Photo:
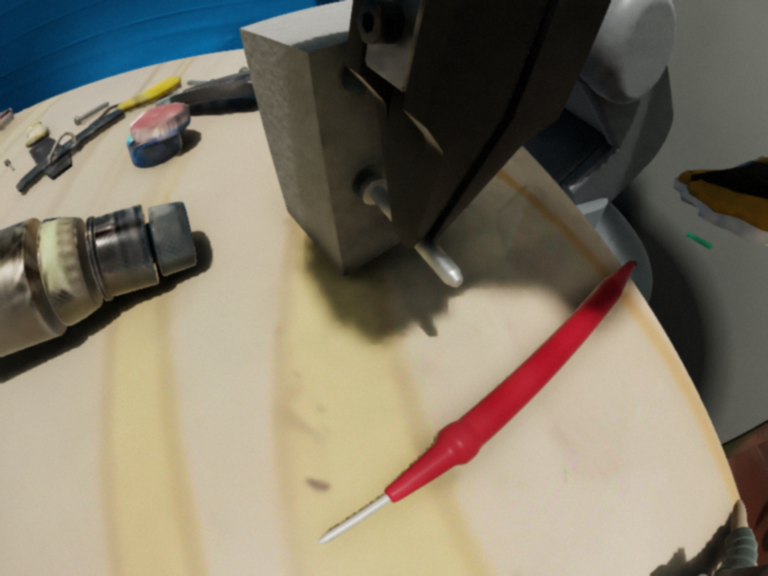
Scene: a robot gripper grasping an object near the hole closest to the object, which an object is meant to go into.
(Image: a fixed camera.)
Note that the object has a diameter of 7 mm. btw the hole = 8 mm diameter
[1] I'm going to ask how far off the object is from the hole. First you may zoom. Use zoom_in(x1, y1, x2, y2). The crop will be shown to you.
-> zoom_in(320, 130, 470, 280)
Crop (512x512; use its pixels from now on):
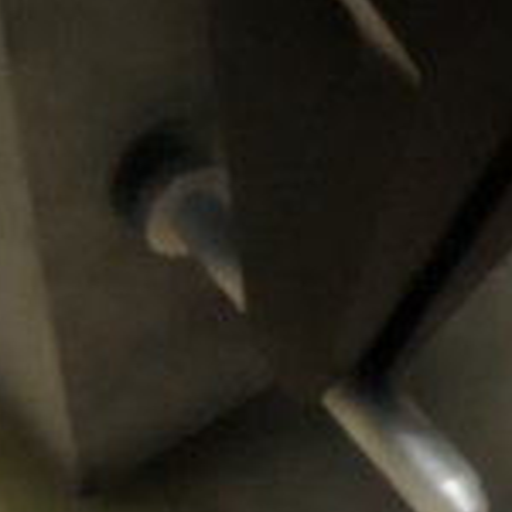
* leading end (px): (172, 189)
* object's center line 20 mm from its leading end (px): (346, 379)
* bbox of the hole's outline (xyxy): [109, 126, 205, 227]
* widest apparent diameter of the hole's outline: 119 px
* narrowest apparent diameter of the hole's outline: 76 px
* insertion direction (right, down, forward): [-0.61, -0.66, 0.44]
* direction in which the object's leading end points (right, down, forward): [-0.52, -0.71, 0.48]
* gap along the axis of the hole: 2 mm
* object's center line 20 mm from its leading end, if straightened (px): (376, 365)
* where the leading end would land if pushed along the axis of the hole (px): (153, 174)
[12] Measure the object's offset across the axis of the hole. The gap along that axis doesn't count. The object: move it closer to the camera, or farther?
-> Farther
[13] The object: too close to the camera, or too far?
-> Too close
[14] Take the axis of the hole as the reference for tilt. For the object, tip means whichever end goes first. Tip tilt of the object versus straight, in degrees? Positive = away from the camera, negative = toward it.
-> +4°
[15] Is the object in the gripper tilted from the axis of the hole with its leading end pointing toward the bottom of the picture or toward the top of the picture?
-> up
